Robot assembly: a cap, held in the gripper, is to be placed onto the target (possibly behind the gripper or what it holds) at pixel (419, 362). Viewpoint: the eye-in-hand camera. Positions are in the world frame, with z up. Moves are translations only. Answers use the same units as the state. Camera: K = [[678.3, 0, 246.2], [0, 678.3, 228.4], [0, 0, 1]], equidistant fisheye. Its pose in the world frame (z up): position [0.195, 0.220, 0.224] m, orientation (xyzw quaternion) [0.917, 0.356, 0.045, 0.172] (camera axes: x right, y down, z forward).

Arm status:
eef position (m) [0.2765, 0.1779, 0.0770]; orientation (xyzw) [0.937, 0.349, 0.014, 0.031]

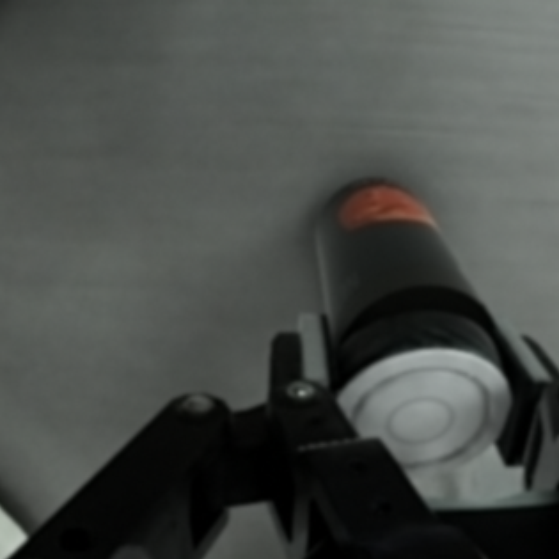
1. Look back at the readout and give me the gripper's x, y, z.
[0.2765, 0.1779, 0.0770]

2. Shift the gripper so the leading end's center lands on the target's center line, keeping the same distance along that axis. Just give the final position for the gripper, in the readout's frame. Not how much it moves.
[0.2781, 0.1804, 0.0770]

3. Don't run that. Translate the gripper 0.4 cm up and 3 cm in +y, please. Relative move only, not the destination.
[0.0000, 0.0300, 0.0040]
